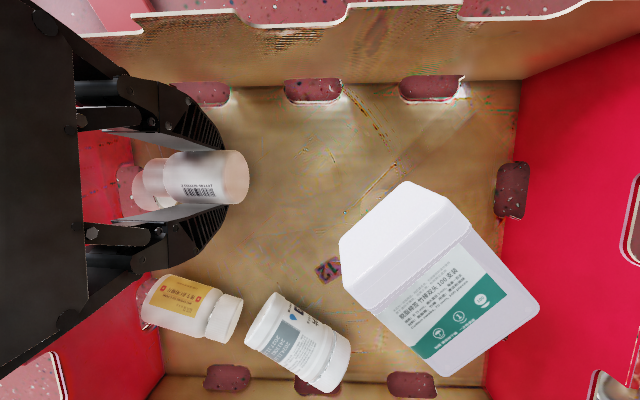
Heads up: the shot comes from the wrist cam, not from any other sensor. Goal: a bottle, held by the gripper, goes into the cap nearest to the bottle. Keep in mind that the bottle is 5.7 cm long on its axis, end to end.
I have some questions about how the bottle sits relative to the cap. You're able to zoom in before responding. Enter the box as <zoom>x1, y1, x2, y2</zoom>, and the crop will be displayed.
<zoom>60, 90, 260, 290</zoom>
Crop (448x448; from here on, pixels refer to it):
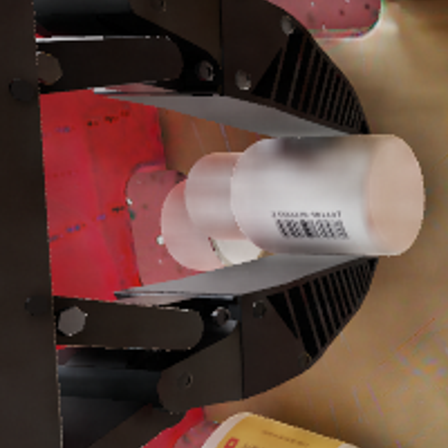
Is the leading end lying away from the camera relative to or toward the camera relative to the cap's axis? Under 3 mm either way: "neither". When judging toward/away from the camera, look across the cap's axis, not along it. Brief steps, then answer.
Leading end at (223, 197), cap at (241, 223)
Gap along the axis ≈ 3.1 mm
Pushed straight in, it lands at (213, 197)
Its miss has a component of 26.9 px toward the camera
Scale that way ≈ 2.19 px/mm
Offset = 26.9 / 2.19 = 12.3 mm
Answer: toward
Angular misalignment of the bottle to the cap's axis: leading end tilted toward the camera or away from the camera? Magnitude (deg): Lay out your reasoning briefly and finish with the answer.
If it were straight, the bottle would be seen about 54° from end-on
It's seen about 46° from end-on
Its back end leans 54 - 46 = 8° toward the camera, so its leading end points away from the camera
Answer: 8 degrees away
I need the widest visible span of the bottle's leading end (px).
88
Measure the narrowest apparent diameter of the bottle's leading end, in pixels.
71
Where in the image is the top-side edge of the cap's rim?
(239, 182)
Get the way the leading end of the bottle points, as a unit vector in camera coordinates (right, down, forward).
[-0.98, -0.01, 0.20]
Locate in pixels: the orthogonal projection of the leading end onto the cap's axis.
(250, 223)
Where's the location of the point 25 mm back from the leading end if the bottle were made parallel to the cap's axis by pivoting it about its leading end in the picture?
(304, 196)
